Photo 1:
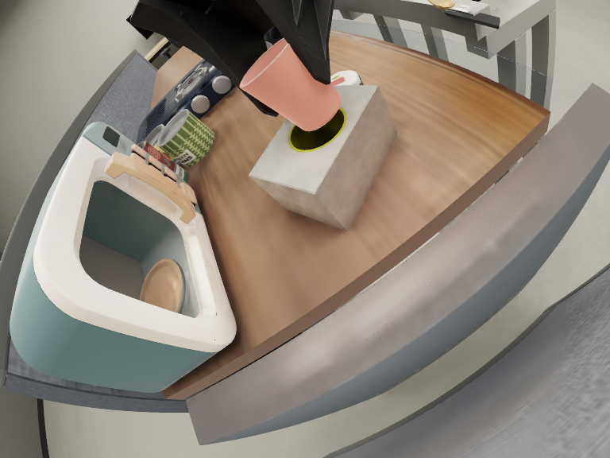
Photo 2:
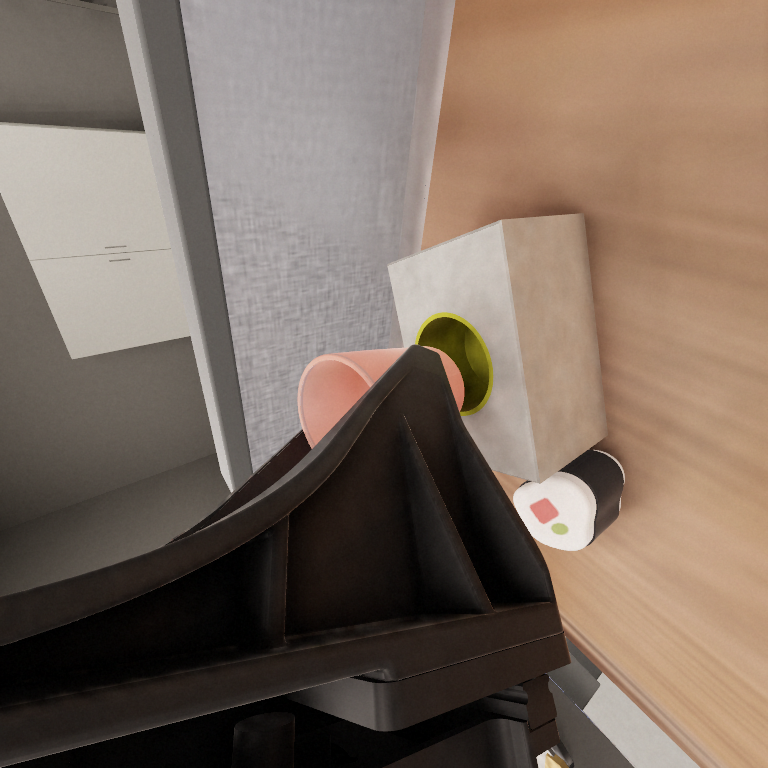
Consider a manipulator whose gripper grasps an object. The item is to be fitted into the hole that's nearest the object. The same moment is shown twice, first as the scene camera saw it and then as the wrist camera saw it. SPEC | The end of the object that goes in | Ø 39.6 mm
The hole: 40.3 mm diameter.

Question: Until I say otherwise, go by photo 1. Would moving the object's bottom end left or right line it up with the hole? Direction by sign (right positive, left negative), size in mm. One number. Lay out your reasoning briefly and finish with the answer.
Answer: Leading end at (322, 113), hole at (316, 126)
Gap along the axis ≈ 6.7 mm
Pushed straight in, it lands at (327, 120)
Its miss has a component of 12.7 px right
Scale that way ≈ 1.49 px/mm
Offset = 12.7 / 1.49 = 8.5 mm
Answer: -8.5

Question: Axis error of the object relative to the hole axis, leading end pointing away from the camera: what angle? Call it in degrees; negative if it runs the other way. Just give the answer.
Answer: -9

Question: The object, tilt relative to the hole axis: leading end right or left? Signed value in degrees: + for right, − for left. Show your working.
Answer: Leading end at (322, 113)
50 mm back along its center line: (267, 61)
If it were straight, that would be at (281, 53)
The difference has a component of 16.0 px left
At about 1.76 px/mm, that's 16.0 / 1.76 = 9.1 mm
Its back end leans asin(9.1 / 50) = 10° that way, so its leading end points right
Answer: 10
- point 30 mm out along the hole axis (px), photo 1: (293, 94)
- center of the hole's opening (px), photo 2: (449, 366)
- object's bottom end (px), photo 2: (431, 385)
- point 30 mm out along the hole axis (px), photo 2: (391, 386)
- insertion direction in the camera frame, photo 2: [0.80, -0.28, 0.53]
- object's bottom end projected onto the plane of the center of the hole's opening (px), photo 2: (443, 381)
